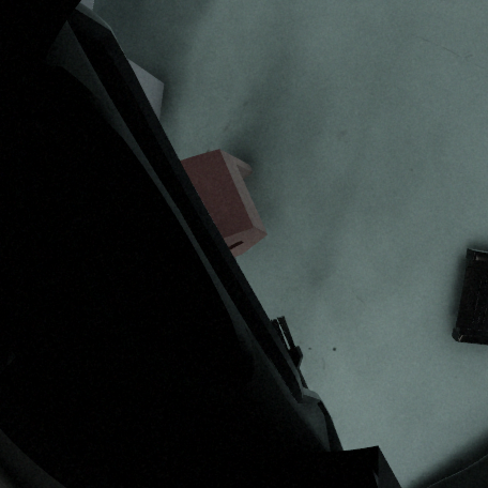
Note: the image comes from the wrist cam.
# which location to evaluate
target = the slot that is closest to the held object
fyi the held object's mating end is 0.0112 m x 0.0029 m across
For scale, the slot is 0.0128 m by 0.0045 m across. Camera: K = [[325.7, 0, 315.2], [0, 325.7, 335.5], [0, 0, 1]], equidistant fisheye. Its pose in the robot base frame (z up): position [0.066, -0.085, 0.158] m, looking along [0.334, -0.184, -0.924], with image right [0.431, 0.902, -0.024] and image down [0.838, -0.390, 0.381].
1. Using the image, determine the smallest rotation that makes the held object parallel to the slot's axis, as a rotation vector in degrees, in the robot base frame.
[0, 5, 0]

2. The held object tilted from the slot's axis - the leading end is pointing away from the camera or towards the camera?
away

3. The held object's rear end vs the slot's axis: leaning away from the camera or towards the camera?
towards

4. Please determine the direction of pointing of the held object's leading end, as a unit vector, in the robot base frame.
[-0.94, 0.00, -0.35]

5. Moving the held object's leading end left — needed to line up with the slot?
yes

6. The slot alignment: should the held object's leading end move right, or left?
left

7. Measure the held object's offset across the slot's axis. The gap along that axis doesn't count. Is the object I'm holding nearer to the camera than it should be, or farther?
It's farther than it should be.

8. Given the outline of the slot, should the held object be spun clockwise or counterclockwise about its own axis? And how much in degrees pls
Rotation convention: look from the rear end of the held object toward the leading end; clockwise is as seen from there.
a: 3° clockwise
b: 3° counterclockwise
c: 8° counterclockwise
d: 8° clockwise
d

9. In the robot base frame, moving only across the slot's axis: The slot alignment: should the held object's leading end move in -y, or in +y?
-y

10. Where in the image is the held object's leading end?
(269, 320)

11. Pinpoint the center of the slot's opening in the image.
(226, 250)

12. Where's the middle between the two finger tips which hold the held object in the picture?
(298, 395)

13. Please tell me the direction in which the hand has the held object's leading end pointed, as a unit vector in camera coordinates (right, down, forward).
[-0.39, -0.92, 0.01]

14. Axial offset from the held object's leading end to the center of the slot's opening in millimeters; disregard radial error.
28.4 mm

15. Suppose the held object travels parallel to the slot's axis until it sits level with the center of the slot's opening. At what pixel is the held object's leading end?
(239, 251)
